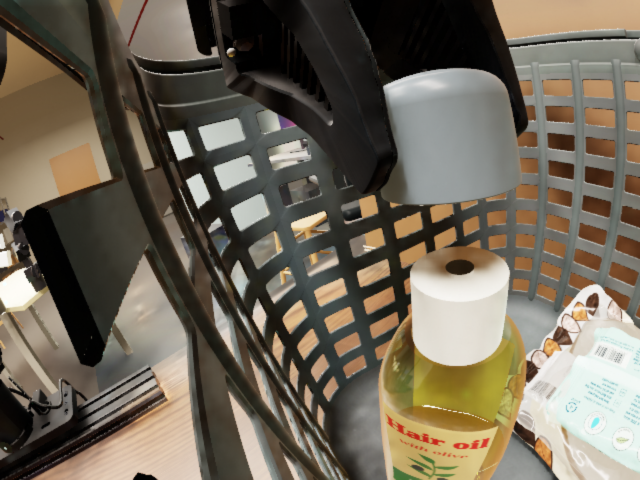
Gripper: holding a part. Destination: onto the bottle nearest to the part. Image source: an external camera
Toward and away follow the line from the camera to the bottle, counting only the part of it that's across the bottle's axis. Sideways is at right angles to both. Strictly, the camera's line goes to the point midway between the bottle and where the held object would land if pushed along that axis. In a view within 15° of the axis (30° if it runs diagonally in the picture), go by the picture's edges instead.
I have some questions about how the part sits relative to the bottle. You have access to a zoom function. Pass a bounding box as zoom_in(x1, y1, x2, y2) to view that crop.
zoom_in(270, 0, 640, 370)
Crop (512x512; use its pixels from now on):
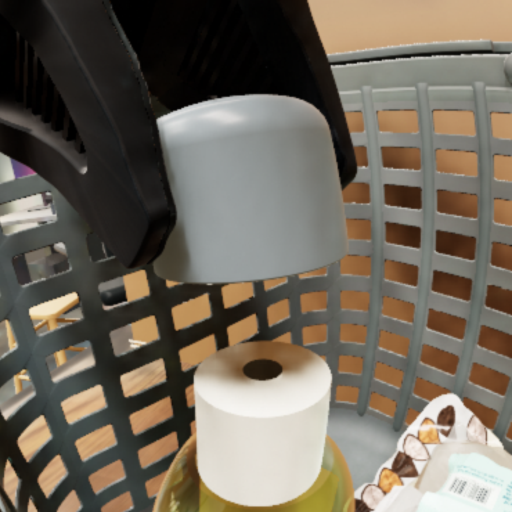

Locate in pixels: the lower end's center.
(251,255)

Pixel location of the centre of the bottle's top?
(263,369)

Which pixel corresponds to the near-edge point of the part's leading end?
(251,282)

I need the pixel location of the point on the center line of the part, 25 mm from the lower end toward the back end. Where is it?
(222,108)

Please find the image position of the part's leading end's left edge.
(156,267)

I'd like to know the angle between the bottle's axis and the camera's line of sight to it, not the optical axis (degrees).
59°

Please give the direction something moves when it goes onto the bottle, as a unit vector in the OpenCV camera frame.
[0.22, 0.90, 0.38]

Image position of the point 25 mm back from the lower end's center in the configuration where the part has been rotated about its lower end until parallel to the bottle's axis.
(229,106)

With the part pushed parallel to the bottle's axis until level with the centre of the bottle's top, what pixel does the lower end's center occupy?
(256,372)

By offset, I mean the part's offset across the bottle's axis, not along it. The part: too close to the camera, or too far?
Too close

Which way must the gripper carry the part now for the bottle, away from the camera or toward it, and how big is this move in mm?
Away from the camera, 1 mm.

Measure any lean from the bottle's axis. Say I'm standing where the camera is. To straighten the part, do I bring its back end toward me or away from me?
Toward

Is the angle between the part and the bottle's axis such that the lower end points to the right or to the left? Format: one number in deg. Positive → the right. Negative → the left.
3
